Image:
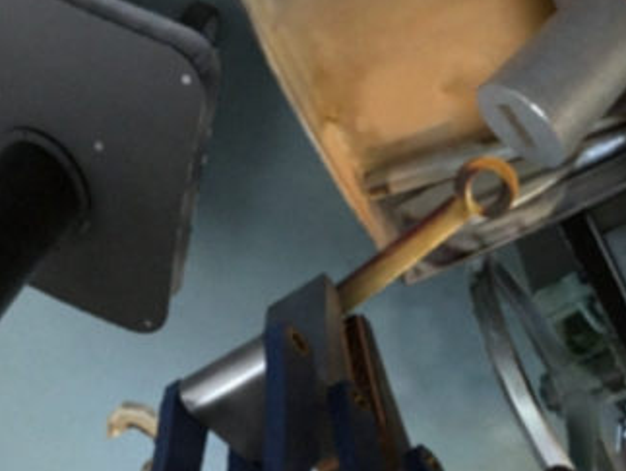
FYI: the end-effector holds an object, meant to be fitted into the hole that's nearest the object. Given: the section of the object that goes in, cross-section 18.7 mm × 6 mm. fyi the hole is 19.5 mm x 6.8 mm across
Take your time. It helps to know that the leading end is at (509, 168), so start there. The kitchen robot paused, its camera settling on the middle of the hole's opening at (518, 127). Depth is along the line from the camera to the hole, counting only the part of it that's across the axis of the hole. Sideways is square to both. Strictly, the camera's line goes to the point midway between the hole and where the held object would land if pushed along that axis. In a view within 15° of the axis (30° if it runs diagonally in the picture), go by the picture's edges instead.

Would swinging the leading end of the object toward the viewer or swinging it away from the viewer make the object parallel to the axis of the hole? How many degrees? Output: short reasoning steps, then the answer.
If it were straight, the object would be seen about 69° from end-on
It's seen about 77° from end-on
Its tail end leans 77 - 69 = 8° away from the viewer, so its leading end points toward the viewer
Final answer: 8° away

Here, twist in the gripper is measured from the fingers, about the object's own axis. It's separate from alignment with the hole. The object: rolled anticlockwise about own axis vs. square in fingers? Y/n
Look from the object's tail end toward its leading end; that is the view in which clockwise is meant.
yes

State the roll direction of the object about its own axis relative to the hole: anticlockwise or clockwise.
anticlockwise

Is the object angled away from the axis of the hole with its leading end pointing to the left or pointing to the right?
right
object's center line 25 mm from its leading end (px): (446, 218)
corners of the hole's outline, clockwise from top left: (496, 104), (508, 104), (540, 150), (527, 149)
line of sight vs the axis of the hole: 66°
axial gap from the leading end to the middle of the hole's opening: 12.7 mm
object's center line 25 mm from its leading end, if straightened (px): (455, 225)
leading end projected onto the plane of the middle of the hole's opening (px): (534, 140)
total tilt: 11°
